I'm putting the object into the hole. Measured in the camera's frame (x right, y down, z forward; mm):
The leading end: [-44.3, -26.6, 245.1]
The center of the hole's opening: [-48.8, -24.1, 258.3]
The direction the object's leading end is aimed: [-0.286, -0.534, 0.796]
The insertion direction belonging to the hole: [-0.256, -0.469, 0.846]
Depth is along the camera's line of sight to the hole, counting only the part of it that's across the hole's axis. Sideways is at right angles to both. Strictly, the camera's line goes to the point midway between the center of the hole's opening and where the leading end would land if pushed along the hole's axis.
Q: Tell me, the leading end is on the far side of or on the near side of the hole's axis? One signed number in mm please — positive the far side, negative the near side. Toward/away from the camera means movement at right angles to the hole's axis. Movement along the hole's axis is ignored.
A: -8.3
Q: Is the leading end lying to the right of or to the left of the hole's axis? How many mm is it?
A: right, 2.8 mm
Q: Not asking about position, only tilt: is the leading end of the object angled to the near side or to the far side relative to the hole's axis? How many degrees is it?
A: near side, 5°
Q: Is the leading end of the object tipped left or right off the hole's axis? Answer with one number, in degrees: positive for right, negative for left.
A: -1
